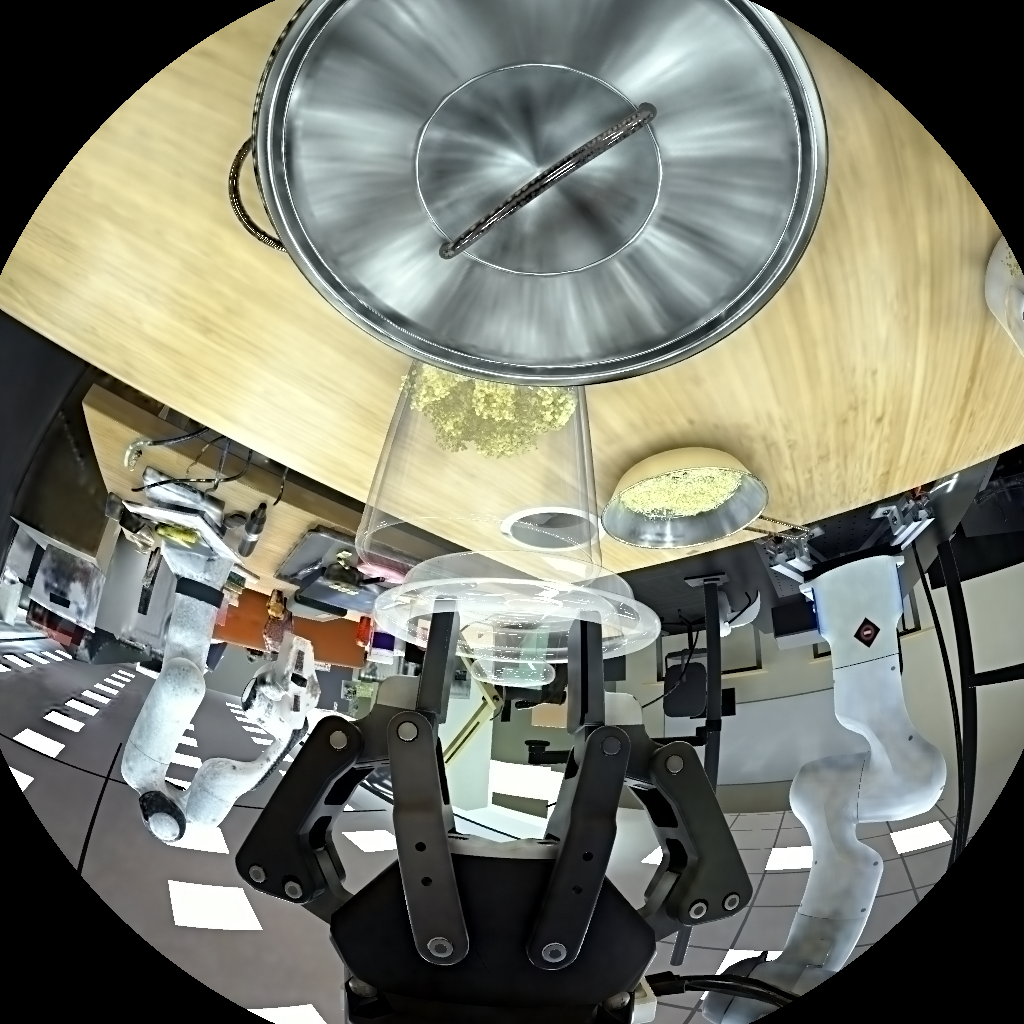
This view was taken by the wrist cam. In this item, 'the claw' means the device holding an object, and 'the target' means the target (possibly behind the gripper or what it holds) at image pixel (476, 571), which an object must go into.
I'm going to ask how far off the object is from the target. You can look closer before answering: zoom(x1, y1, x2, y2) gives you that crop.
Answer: zoom(240, 260, 780, 800)
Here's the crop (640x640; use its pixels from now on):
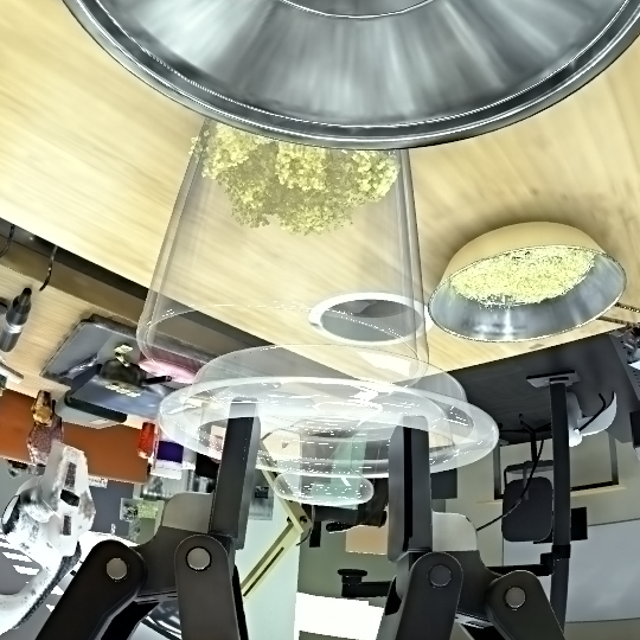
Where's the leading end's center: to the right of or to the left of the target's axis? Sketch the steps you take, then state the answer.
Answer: Leading end at (329, 397), target at (280, 368)
Gap along the axis ≈ 9.0 mm
Pushed straight in, it lands at (330, 367)
Its miss has a component of 50.2 px to the right
Scale that way ≈ 3.44 px/mm
Offset = 50.2 / 3.44 = 14.6 mm
Answer: right
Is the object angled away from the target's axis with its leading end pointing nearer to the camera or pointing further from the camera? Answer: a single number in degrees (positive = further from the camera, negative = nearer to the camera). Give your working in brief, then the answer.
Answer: If it were straight, the object would be seen about 75° from end-on
It's seen about 72° from end-on
Its back end leans 75 - 72 = 3° nearer to the camera, so its leading end points further from the camera
Answer: 3
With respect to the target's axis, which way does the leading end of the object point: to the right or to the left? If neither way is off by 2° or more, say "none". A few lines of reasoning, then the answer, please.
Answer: Leading end at (329, 397)
20 mm back along its center line: (324, 467)
If it were straight, that would be at (325, 468)
The difference has a component of 1.1 px to the left
At about 3.75 px/mm, that's 1.1 / 3.75 = 0.3 mm
Its back end leans asin(0.3 / 20) = 1° that way, so its leading end points to the right
Answer: none
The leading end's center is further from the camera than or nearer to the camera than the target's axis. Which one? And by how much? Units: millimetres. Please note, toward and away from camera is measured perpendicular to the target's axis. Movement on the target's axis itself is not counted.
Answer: nearer, 4.5 mm
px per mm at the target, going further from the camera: 1.1
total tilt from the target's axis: 3°
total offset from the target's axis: 15.3 mm
